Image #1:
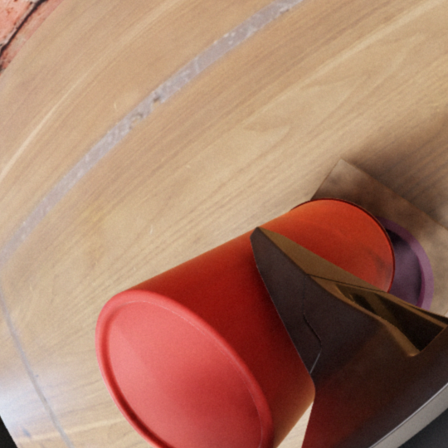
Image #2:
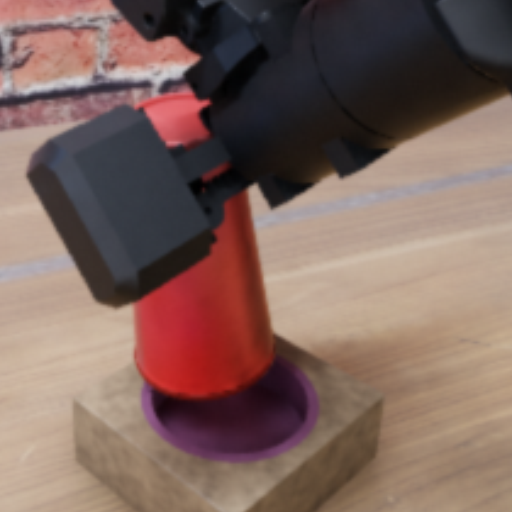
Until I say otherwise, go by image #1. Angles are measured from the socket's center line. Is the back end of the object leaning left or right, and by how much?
Left, 6.0°
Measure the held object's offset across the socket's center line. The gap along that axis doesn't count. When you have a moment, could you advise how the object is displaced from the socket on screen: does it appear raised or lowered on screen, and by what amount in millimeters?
Raised, 17.3 mm
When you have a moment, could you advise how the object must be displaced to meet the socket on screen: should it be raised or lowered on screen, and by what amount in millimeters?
Lowered, 17.3 mm
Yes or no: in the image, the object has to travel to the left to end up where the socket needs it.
No
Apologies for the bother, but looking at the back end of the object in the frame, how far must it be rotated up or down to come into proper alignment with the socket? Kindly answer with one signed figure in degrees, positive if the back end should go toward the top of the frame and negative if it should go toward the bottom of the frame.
+6.5°
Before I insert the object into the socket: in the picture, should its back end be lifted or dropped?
Lifted
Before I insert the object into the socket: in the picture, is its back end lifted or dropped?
Dropped
